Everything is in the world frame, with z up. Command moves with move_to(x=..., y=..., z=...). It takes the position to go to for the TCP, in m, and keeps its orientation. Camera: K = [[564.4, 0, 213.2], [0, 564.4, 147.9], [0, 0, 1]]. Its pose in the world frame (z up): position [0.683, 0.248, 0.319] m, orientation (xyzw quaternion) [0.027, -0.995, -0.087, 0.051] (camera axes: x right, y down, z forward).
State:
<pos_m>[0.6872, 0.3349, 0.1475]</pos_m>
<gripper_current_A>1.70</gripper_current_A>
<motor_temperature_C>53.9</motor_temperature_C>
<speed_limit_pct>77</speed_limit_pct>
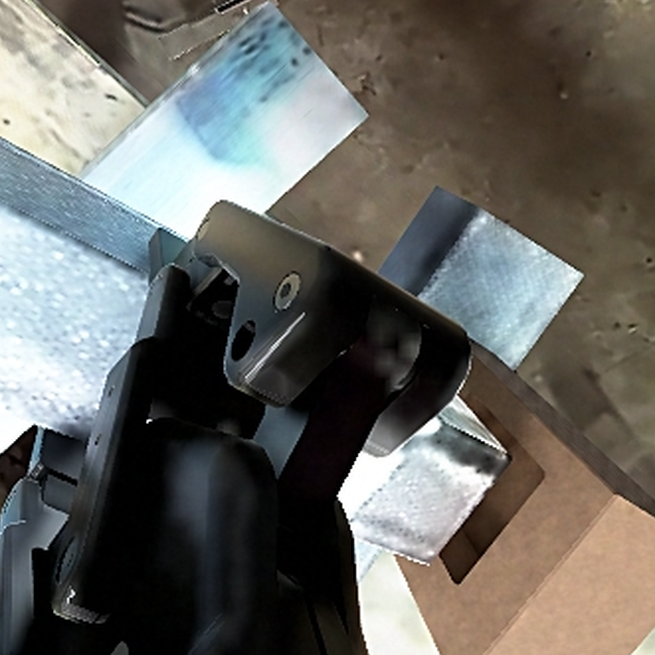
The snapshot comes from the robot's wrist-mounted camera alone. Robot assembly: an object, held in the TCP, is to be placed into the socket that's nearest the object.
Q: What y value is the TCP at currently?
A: 0.3349 m
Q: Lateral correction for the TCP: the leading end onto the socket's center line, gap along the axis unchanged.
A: move_to(x=0.6862, y=0.3333, z=0.1516)
